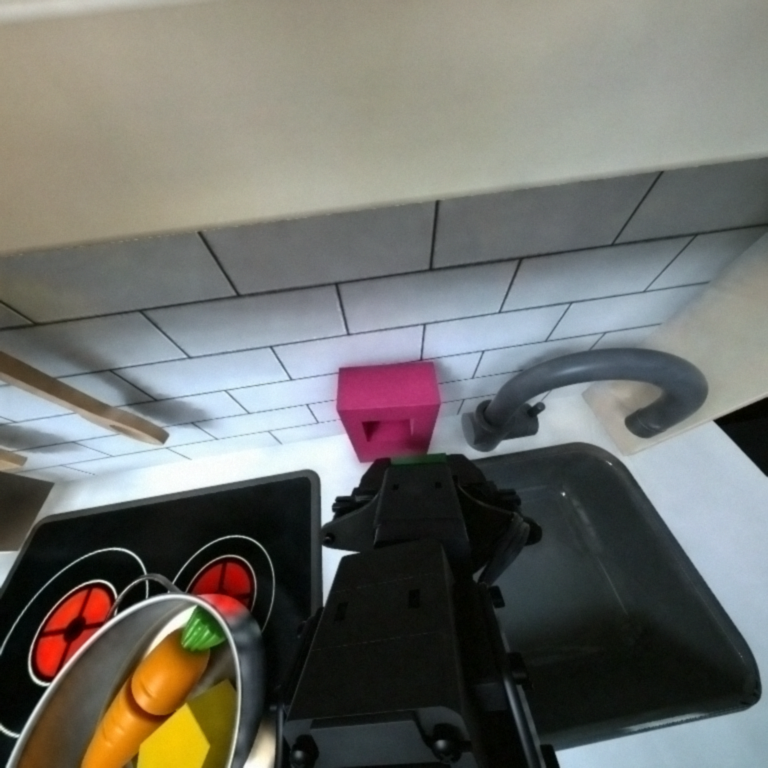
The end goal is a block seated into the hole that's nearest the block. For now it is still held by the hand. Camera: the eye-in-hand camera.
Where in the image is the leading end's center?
(418, 457)
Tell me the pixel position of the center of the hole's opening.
(388, 431)
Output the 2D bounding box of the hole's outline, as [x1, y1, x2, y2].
[361, 418, 414, 441]
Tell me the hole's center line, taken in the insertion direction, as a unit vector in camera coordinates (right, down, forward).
[-0.04, -0.83, 0.55]
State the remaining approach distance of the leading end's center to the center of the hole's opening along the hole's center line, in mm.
22 mm
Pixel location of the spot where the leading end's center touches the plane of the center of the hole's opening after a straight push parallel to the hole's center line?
(415, 429)
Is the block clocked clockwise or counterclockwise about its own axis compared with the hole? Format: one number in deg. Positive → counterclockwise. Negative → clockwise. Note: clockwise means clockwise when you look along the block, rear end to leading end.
6
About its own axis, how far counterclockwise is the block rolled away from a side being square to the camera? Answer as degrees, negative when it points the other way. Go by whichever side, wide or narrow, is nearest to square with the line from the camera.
1
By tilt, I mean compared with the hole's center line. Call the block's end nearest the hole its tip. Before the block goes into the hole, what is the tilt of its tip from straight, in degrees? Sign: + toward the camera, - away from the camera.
+13°
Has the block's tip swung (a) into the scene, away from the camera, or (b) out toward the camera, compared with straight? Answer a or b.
b
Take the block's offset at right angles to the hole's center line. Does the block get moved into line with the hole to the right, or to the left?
left
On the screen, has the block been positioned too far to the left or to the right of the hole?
It has been positioned too far to the right.
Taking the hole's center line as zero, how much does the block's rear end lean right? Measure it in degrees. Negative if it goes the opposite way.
0
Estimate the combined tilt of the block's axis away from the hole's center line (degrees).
13
